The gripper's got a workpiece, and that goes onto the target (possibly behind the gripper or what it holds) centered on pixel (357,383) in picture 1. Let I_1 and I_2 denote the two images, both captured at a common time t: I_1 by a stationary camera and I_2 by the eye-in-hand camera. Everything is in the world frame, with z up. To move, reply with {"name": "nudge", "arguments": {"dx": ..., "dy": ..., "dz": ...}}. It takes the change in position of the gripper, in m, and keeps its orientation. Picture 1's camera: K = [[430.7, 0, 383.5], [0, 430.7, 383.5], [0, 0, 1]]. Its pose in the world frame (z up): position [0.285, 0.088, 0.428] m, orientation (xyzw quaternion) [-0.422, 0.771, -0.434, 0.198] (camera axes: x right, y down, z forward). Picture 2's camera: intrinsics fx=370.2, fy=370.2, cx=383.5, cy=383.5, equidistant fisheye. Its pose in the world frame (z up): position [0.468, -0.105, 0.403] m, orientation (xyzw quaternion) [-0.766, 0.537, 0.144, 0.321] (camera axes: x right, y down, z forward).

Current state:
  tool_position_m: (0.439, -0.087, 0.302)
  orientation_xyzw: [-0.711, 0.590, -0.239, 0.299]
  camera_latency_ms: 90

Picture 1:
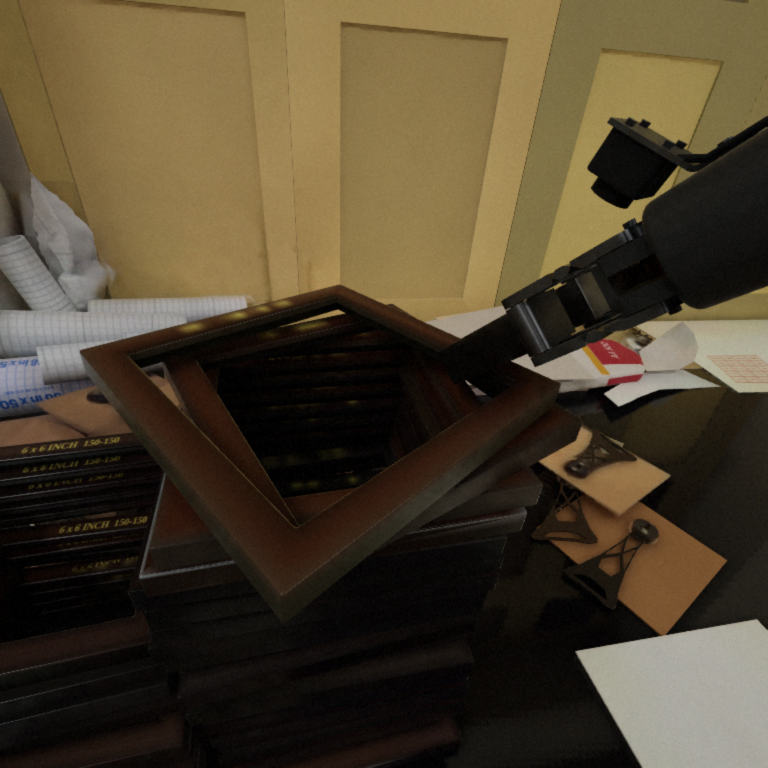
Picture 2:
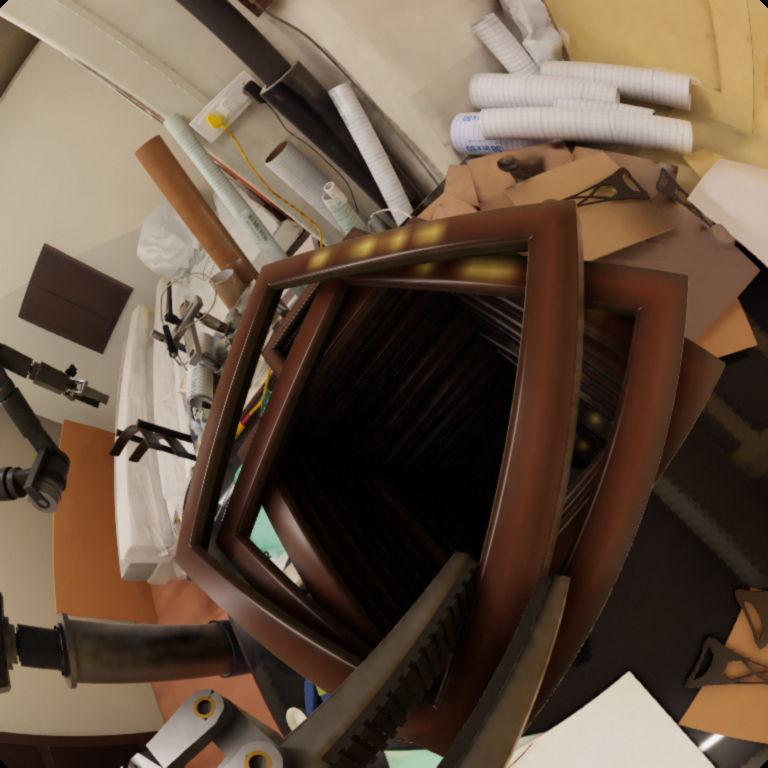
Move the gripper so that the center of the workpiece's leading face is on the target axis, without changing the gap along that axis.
{"name": "nudge", "arguments": {"dx": 0.002, "dy": -0.023, "dz": 0.000}}
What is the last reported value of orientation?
[-0.711, 0.590, -0.239, 0.299]
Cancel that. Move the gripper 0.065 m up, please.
{"name": "nudge", "arguments": {"dx": 0.000, "dy": 0.000, "dz": 0.065}}
